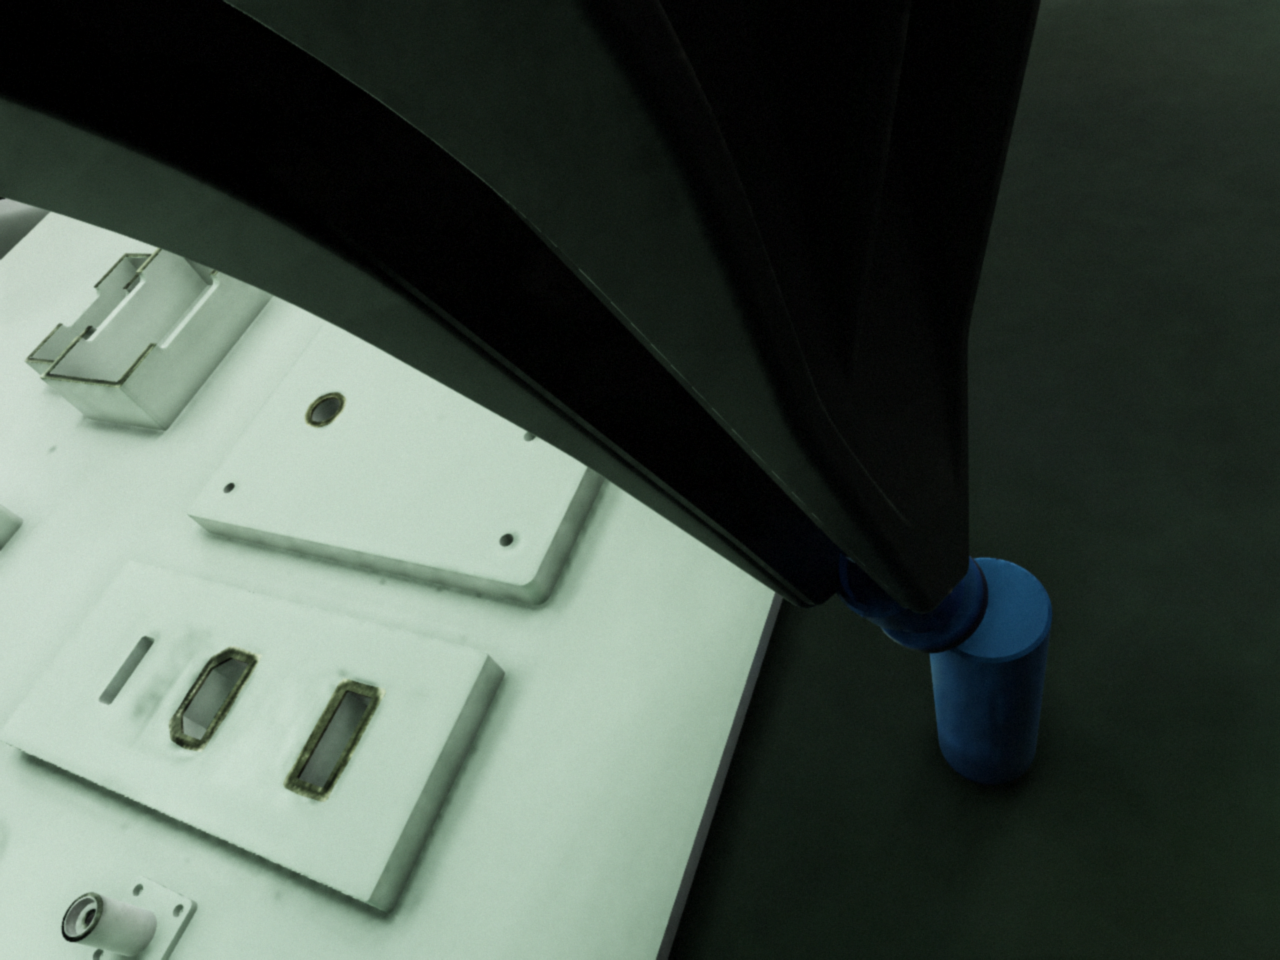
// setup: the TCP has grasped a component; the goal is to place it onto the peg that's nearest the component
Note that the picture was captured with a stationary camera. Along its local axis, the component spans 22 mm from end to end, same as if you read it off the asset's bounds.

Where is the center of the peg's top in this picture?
(987,606)
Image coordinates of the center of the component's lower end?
(933,599)
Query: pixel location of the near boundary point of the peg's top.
(990,661)
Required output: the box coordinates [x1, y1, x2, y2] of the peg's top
[925, 556, 1052, 660]
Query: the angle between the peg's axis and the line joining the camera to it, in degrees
28°
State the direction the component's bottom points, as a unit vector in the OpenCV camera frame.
[0.64, 0.38, 0.67]
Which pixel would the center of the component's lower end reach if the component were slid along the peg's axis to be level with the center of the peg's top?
(936,626)
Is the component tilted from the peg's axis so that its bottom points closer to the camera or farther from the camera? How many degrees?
Farther, 11°
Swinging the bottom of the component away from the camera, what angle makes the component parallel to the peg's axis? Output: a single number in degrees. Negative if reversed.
-11
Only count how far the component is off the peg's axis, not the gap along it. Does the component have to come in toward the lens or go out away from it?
out
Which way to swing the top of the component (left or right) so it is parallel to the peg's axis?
Right
